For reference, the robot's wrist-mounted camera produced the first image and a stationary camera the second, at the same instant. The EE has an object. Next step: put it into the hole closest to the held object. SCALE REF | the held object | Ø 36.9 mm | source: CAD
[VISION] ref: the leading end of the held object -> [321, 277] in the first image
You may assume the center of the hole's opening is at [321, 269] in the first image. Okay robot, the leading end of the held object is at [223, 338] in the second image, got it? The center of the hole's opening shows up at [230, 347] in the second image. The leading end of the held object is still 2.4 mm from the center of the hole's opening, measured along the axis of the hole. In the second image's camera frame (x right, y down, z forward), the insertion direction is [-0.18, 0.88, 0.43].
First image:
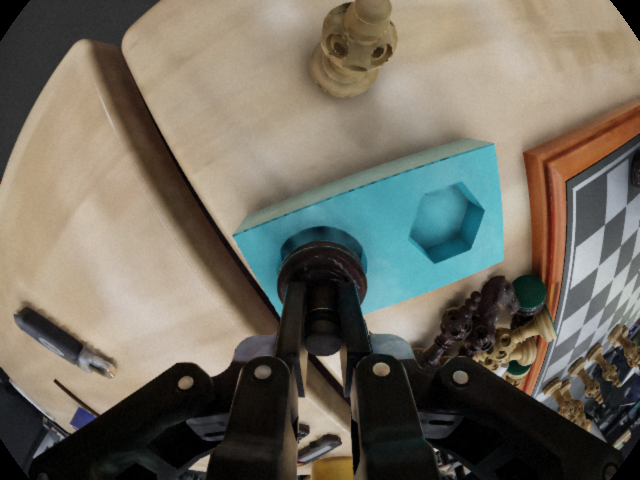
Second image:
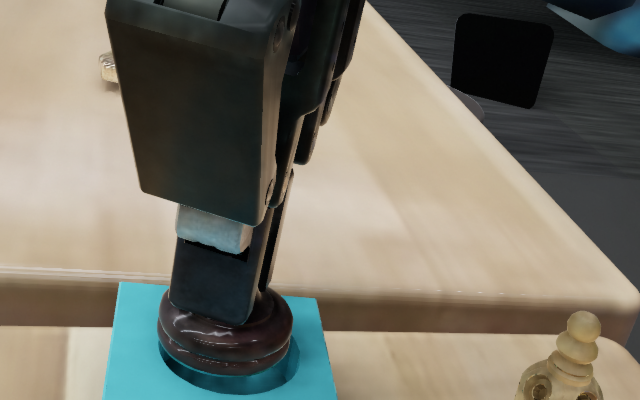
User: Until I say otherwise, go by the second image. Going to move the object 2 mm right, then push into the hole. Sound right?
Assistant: Yes. It's already straight, so go ahead.

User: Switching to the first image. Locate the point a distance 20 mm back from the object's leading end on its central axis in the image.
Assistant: [322, 307]

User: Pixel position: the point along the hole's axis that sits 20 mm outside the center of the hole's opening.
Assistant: [322, 298]

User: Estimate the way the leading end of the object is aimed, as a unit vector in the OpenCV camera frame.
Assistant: [0.00, -0.43, 0.90]

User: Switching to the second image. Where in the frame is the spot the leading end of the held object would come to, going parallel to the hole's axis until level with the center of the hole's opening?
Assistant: [221, 345]

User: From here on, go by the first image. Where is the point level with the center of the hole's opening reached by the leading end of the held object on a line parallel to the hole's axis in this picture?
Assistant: [321, 274]

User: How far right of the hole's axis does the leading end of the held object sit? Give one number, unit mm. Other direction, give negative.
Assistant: 0
